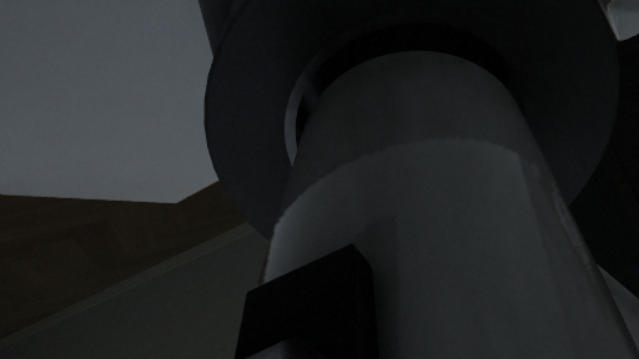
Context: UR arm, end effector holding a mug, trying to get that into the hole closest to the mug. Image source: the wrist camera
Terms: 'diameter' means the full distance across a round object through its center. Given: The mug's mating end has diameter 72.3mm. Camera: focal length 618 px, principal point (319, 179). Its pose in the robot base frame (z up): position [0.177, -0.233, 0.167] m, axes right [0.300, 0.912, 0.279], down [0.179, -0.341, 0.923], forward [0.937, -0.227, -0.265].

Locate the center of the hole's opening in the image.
(409, 132)

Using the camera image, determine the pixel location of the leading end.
(411, 151)

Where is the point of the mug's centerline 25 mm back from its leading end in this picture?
(415, 200)

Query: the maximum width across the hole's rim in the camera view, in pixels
231

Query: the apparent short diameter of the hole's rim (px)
196

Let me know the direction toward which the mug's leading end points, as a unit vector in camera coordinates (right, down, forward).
[0.08, -0.61, 0.79]

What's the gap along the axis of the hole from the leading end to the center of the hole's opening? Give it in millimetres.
5 mm

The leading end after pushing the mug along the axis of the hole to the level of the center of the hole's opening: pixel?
(409, 142)

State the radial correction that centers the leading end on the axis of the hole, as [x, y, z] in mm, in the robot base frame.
[-2.8, 1.1, -2.5]

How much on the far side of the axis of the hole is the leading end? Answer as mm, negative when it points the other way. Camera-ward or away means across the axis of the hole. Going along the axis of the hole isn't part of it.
4

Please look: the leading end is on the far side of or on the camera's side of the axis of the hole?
Far side

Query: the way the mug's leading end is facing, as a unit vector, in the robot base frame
[0.66, 0.10, -0.75]

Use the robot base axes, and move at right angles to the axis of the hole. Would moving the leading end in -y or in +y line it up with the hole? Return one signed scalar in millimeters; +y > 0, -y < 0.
1

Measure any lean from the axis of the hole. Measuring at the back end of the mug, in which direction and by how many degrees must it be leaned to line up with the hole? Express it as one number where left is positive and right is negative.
-5°

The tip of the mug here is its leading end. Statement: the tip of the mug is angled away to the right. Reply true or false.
true

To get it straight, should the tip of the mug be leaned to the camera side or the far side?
Lean it 2° to the far side.

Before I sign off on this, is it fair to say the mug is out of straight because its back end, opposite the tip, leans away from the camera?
Yes

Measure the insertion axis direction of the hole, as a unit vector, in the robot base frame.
[0.67, 0.00, -0.74]
